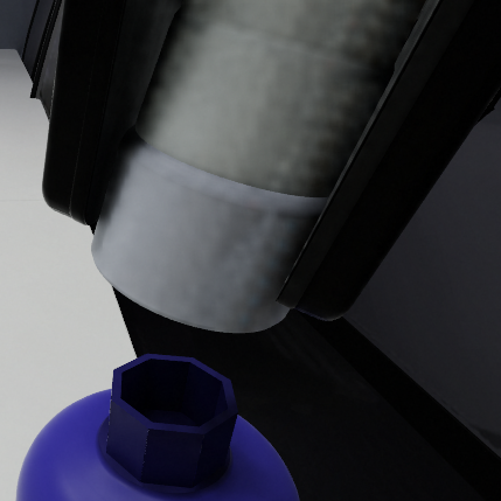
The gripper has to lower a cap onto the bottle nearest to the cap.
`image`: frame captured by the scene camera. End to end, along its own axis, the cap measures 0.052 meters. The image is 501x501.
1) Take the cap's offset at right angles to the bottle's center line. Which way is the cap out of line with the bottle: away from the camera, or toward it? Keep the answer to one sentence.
It is out of line toward the camera.
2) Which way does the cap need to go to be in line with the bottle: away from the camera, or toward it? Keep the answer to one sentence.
It needs to go away from the camera.
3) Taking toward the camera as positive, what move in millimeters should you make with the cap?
-3.9 mm
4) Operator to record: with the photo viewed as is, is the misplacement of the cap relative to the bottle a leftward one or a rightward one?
Leftward
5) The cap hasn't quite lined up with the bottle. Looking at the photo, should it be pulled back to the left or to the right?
It should be pulled back to the right.
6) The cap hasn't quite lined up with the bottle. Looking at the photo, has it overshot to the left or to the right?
It has overshot to the left.
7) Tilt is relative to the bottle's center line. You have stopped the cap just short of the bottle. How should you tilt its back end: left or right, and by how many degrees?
Left, 11°
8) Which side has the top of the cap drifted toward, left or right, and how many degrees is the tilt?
Right, 11°
